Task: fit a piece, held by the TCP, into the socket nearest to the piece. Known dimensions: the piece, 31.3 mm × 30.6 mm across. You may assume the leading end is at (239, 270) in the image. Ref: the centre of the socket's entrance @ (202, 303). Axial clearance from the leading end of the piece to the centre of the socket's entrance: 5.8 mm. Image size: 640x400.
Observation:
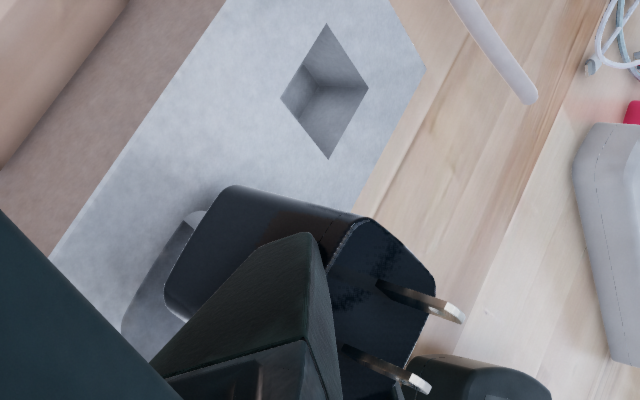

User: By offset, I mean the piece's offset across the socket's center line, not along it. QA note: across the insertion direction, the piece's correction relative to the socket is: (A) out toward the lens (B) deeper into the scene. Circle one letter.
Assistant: A
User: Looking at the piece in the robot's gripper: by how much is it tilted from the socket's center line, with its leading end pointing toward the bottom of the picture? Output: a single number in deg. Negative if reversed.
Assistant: -3
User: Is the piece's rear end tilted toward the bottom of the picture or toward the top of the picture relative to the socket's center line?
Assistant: Down
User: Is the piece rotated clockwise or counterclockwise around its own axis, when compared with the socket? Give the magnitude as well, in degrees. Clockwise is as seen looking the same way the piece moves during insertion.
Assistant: 4 deg counterclockwise
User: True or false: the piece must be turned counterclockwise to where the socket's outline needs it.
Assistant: False
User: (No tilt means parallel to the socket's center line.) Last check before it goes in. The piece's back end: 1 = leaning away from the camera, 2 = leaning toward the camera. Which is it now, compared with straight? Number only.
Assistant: 2
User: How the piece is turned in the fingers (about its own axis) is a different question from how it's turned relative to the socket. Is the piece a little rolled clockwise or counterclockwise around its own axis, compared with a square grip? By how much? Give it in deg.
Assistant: 14 deg counterclockwise
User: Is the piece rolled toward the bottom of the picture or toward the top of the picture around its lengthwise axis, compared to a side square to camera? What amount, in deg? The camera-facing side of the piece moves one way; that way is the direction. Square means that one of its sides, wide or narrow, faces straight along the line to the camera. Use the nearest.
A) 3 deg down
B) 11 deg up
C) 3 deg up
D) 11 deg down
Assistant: B
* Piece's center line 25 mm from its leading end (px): (318, 301)
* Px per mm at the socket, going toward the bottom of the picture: 4.7
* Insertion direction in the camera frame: [-0.75, -0.14, 0.65]
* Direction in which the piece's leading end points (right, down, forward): [-0.67, -0.17, 0.72]
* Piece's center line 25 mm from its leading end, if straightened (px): (328, 296)
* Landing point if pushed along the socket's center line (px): (221, 264)
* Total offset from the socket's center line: 9 mm
